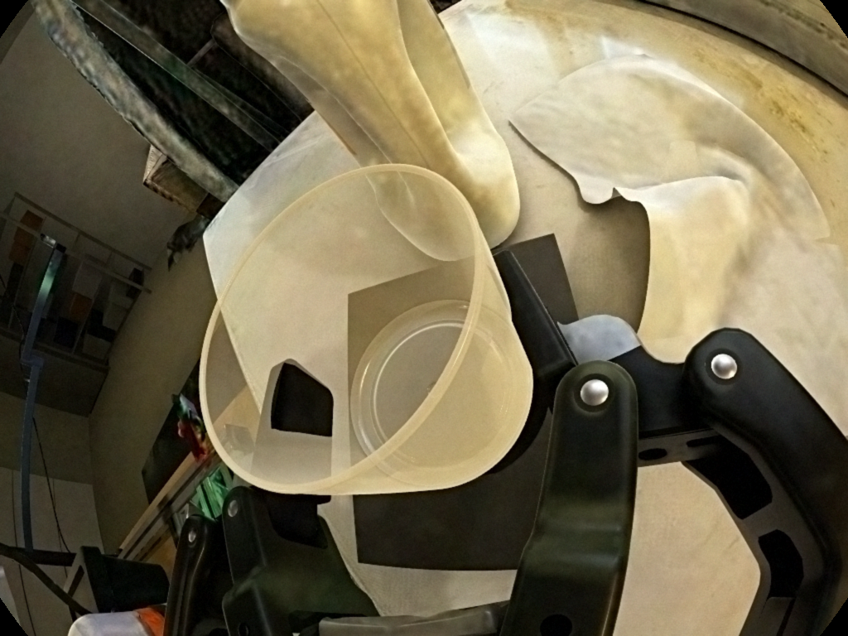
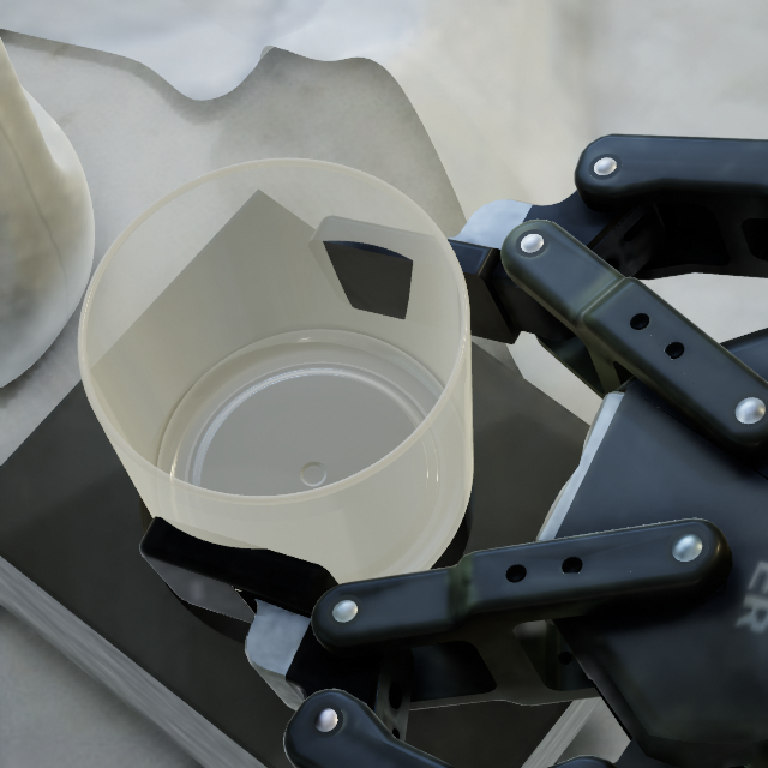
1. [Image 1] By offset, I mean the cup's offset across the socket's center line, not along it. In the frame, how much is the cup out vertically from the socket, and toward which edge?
3.3 mm, toward the bottom edge
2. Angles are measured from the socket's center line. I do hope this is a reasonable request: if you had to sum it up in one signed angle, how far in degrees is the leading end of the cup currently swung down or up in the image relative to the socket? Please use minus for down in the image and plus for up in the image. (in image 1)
-6°
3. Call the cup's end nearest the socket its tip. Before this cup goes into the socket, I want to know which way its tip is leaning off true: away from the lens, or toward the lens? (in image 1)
Toward the lens
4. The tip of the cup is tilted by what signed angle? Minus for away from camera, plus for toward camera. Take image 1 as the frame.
+4°
